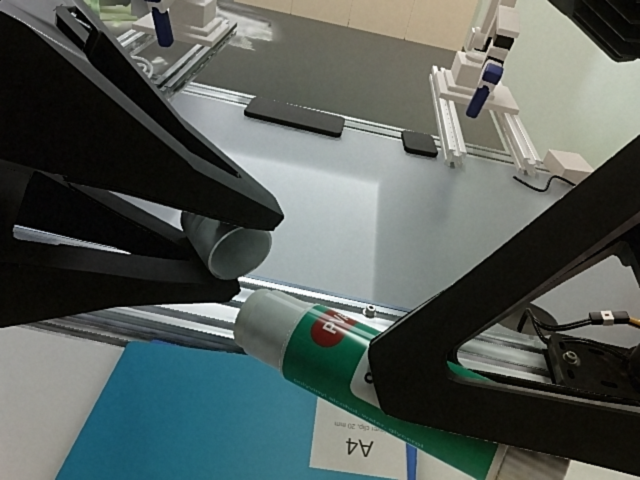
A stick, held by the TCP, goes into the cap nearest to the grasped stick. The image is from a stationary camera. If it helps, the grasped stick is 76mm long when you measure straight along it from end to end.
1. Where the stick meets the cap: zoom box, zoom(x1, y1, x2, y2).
zoom(40, 90, 430, 480)
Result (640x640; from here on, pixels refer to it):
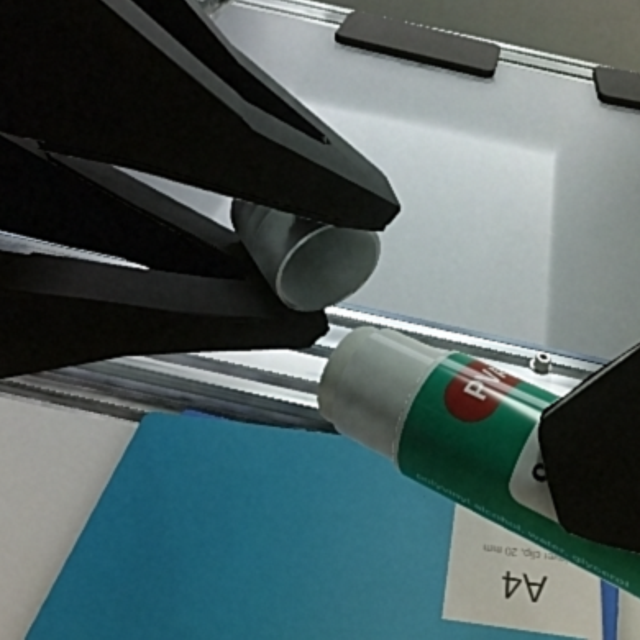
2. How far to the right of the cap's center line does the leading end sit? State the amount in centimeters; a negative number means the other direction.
-0.72
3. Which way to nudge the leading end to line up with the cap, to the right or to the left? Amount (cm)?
0.72 cm right
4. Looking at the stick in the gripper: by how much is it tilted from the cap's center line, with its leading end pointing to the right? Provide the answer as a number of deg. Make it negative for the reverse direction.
-26
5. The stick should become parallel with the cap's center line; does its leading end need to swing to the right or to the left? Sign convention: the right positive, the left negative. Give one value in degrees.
26
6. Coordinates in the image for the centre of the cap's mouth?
(329, 267)
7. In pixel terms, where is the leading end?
(346, 371)
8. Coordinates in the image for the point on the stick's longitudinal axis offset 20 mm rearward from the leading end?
(457, 424)
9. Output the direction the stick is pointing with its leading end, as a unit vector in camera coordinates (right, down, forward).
[-0.85, -0.33, 0.41]
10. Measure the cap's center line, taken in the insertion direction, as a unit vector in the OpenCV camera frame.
[-0.54, -0.61, 0.59]
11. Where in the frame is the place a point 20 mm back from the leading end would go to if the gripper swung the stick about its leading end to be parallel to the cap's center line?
(412, 469)
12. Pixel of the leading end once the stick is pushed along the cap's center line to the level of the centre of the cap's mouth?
(294, 292)
